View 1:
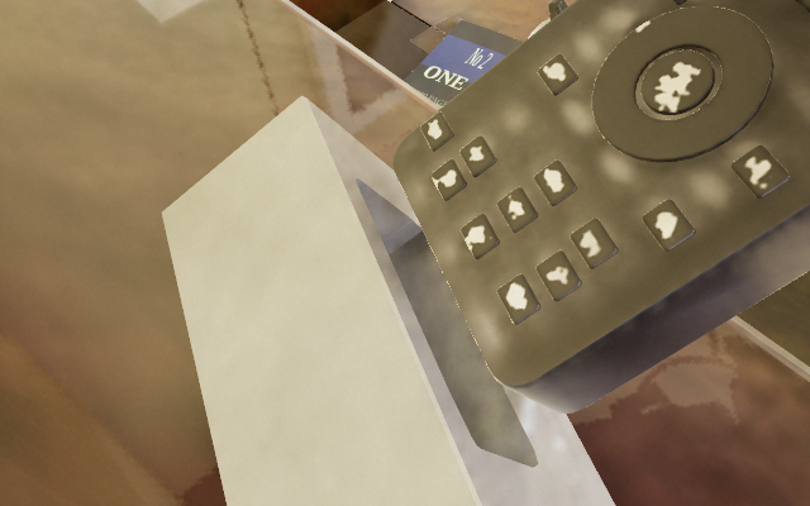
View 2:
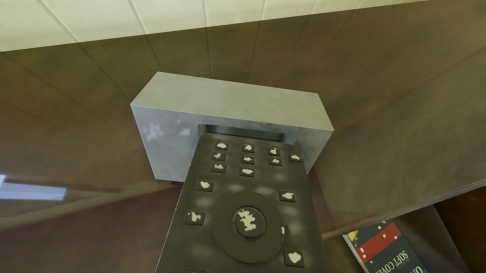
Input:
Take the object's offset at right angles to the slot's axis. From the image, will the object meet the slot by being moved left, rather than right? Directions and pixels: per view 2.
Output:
Yes
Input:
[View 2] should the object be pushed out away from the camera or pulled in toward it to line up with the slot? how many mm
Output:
pushed out away from the camera, 2 mm
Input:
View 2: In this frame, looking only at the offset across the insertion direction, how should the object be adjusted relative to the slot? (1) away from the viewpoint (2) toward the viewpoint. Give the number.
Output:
1
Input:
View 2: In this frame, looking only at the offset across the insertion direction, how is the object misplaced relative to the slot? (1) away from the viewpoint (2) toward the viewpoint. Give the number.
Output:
2
